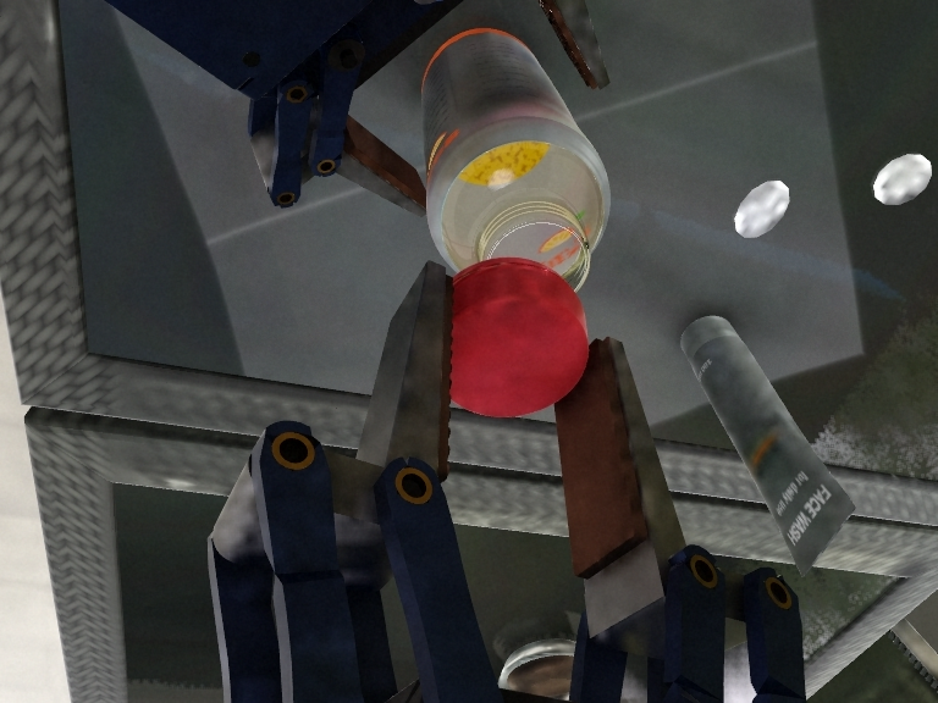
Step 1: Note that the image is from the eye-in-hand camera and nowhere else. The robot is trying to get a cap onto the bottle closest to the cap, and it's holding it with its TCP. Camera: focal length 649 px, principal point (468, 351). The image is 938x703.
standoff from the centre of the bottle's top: 2.1 cm
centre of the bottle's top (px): (537, 268)
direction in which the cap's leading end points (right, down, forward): [-0.06, -0.62, 0.78]
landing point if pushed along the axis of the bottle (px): (494, 276)
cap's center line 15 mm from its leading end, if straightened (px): (510, 354)
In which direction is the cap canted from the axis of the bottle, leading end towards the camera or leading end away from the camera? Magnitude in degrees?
towards, 1°
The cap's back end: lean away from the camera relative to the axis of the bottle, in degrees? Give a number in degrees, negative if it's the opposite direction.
1
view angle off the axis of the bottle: 32°
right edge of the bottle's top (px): (590, 253)
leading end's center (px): (503, 318)
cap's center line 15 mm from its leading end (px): (509, 355)
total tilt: 2°
